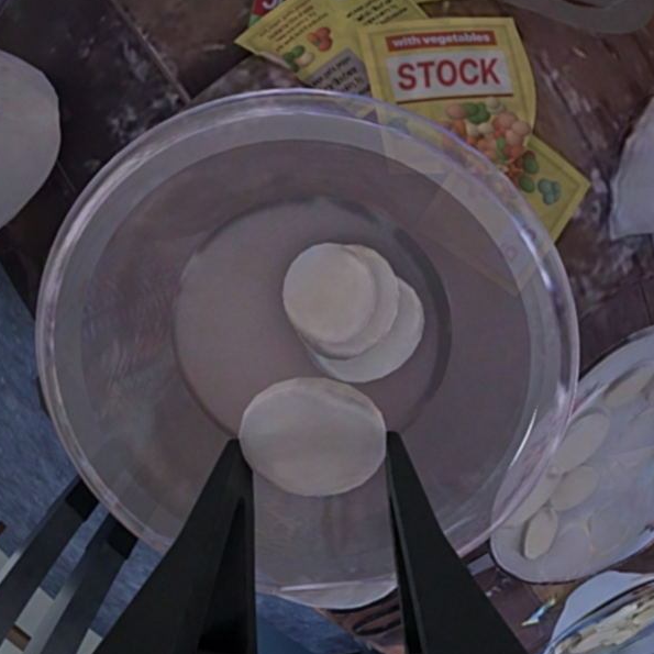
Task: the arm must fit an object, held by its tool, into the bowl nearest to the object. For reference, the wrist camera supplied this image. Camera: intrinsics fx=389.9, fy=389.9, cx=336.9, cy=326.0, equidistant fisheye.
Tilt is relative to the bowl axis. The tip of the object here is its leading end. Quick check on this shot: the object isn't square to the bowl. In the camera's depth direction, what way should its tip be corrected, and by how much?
Away from the camera, 9.1°

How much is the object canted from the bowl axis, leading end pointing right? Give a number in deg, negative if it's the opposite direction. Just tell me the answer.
-2.6

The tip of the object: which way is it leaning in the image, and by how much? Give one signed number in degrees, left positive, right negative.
2.6°

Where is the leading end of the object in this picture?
[313, 436]

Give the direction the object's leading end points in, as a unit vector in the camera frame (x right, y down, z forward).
[0.00, -0.45, 0.90]

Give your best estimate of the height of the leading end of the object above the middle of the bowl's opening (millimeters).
5.4 mm

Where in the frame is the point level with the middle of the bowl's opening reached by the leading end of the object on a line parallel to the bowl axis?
[314, 426]
